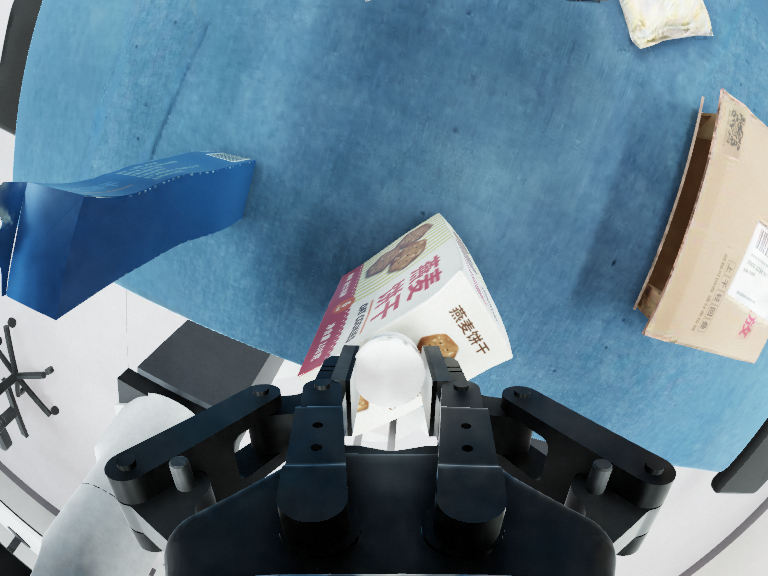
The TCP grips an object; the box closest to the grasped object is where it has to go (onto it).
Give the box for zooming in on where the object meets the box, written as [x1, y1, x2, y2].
[220, 200, 500, 480]
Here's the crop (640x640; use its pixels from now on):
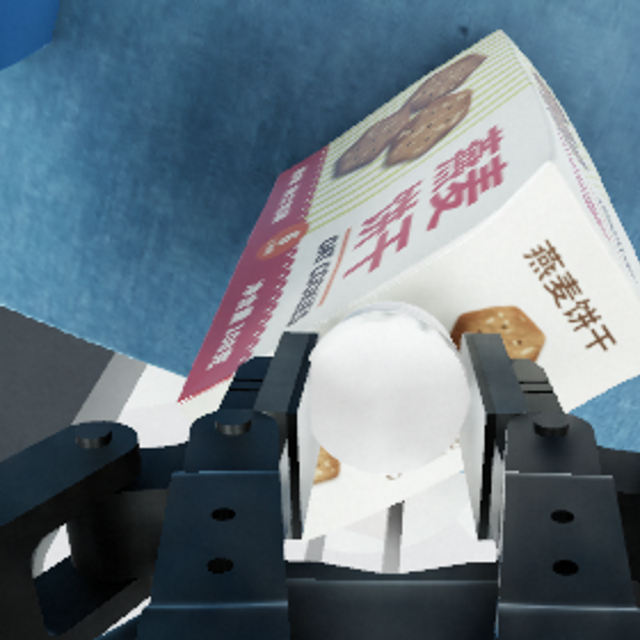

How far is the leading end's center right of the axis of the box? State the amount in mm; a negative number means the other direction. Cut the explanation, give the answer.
3.6

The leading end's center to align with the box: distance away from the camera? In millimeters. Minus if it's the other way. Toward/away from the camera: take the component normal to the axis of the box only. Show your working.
Leading end at (390, 366), box at (364, 423)
Gap along the axis ≈ 8.5 mm
Pushed straight on, it lands at (392, 343)
Its miss has a component of 82.8 px closer to the camera
Scale that way ≈ 4.02 px/mm
Offset = 82.8 / 4.02 = 20.6 mm
=> 20.6

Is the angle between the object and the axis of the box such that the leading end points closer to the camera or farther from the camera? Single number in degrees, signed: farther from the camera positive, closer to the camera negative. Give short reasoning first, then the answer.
If it were straight, the object would be seen about 34° from end-on
It's seen about 14° from end-on
Its back end leans 34 - 14 = 20° closer to the camera, so its leading end points farther from the camera
=> 20

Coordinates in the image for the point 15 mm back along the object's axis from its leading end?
(386, 387)

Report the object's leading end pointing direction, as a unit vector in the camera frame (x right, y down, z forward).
[0.06, -0.05, 1.00]

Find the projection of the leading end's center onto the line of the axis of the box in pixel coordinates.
(360, 448)

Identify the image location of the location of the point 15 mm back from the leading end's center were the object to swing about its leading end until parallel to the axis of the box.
(385, 413)
